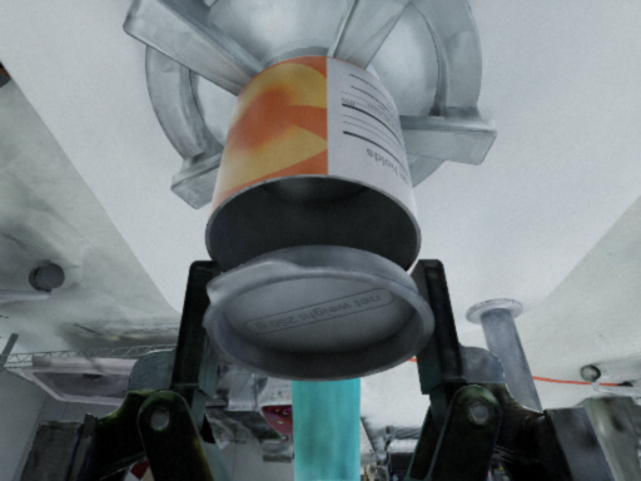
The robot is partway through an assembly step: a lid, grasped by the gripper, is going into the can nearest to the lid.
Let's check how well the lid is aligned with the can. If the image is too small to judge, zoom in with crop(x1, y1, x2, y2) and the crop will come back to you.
crop(140, 110, 480, 450)
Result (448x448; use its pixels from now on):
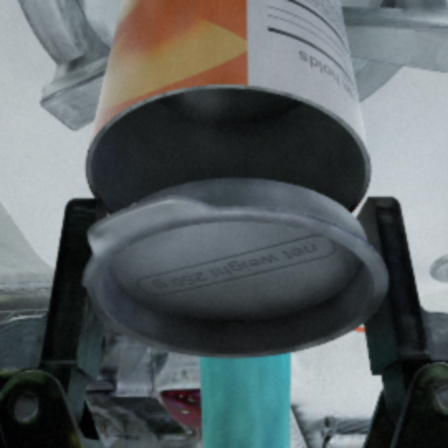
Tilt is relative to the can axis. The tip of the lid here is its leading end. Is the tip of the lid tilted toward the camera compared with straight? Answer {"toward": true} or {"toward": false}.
{"toward": false}
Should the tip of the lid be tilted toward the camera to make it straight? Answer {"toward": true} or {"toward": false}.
{"toward": true}
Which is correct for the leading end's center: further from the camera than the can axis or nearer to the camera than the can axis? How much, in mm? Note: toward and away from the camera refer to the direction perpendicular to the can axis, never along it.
Further, 10.8 mm
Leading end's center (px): [235, 262]
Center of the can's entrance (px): [228, 185]
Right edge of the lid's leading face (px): [365, 262]
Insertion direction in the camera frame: [0.00, -0.80, 0.60]
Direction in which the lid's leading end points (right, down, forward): [-0.01, -0.76, 0.66]
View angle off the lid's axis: 58.9°
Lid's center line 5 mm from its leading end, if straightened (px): [235, 282]
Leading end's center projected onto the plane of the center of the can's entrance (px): [235, 211]
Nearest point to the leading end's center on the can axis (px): [227, 239]
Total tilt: 4.1°
